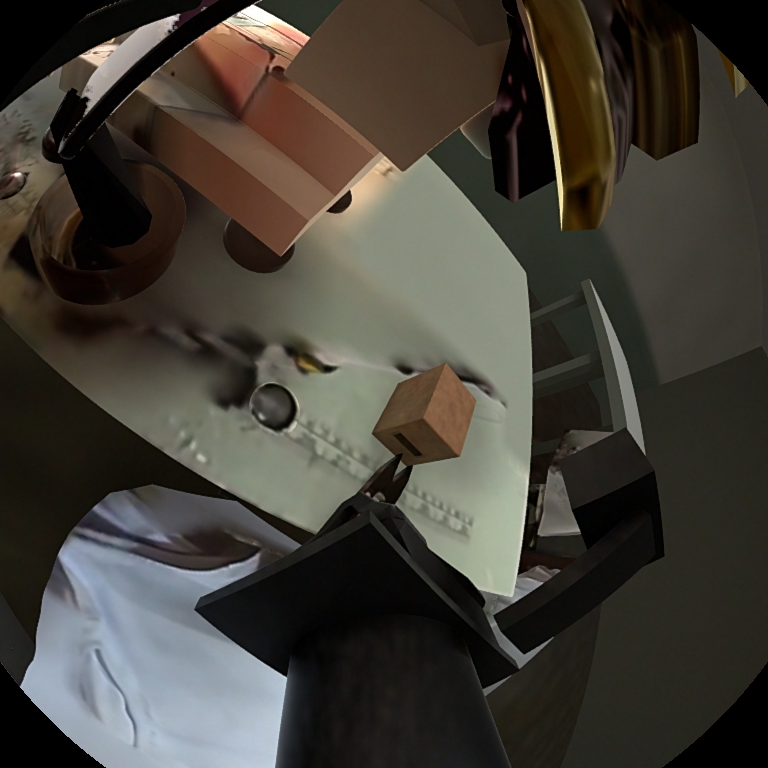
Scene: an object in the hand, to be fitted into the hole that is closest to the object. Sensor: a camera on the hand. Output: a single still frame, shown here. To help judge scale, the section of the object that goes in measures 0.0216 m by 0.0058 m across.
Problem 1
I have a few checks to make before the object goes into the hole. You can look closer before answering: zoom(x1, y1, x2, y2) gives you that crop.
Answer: zoom(320, 410, 450, 540)
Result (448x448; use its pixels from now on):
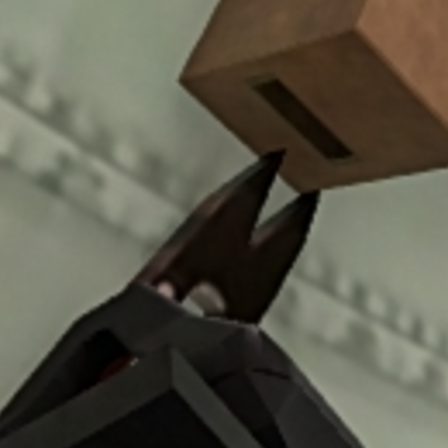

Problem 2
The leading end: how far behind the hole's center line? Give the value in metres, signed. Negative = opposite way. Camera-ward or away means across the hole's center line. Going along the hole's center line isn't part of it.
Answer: 0.0127

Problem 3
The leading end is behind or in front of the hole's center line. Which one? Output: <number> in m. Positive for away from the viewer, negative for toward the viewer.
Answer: 0.0127

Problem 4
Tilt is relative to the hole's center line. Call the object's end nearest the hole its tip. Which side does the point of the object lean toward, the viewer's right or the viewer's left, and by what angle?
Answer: The viewer's right, 11°

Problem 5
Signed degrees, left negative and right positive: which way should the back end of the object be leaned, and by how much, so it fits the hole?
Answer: +11°

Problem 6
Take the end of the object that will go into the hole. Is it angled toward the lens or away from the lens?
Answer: Away from the lens

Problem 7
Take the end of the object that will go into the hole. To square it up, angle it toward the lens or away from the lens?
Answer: Toward the lens

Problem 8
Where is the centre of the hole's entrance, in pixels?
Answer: [304, 121]

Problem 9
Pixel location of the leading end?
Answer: [296, 170]

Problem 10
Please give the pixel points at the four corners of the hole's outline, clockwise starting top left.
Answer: [251, 86], [277, 79], [355, 155], [328, 160]

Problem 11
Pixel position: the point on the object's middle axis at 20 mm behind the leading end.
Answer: [239, 246]

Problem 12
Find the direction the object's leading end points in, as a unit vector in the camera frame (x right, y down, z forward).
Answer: [0.54, -0.55, 0.64]

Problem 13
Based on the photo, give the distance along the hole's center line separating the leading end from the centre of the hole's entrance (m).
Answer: 0.0028

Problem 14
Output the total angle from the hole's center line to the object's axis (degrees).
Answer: 11
